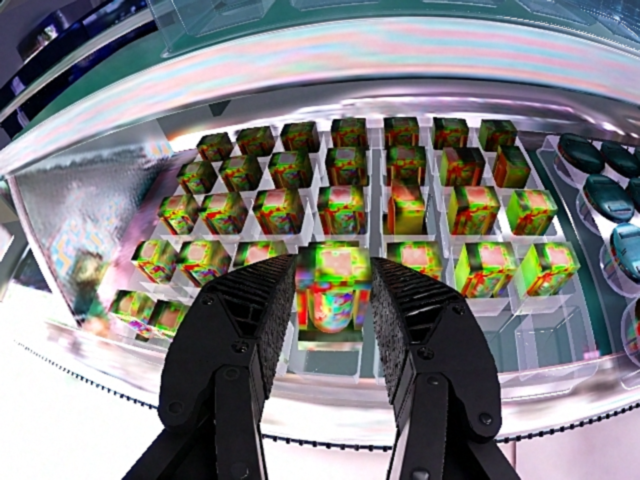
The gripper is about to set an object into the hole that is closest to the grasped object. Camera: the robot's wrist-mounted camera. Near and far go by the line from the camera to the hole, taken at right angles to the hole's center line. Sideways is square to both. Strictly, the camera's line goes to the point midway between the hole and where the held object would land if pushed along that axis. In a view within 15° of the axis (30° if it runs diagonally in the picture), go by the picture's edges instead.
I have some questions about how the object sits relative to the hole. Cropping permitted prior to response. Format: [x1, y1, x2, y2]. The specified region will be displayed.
[260, 230, 430, 400]
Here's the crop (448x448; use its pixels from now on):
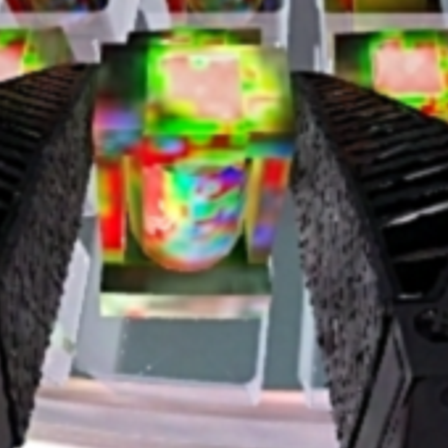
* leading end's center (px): (183,256)
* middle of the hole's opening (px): (173,290)
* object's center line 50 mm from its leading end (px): (193,94)
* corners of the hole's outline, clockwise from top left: (99,202), (272,211), (257,387), (68,369)
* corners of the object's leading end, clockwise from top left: (125,196), (240,198), (247,320), (118,318)
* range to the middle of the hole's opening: 17.9 cm
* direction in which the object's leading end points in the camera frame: [-0.01, 0.75, 0.66]
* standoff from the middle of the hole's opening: 7.7 mm
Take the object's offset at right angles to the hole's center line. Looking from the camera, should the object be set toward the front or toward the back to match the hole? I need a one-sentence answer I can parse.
It should be set toward the front.
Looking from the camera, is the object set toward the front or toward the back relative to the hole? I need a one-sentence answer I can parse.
It is set toward the back.
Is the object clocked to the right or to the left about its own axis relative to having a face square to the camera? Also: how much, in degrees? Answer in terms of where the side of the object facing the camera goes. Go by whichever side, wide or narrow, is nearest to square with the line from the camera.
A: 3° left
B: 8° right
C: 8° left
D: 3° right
D
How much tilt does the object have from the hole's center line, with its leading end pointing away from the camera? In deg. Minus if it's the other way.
-6
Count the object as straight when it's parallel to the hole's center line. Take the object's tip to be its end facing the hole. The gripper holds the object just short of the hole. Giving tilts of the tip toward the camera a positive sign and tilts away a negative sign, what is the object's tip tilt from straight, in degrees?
+6°
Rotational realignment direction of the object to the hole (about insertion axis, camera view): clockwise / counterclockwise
clockwise
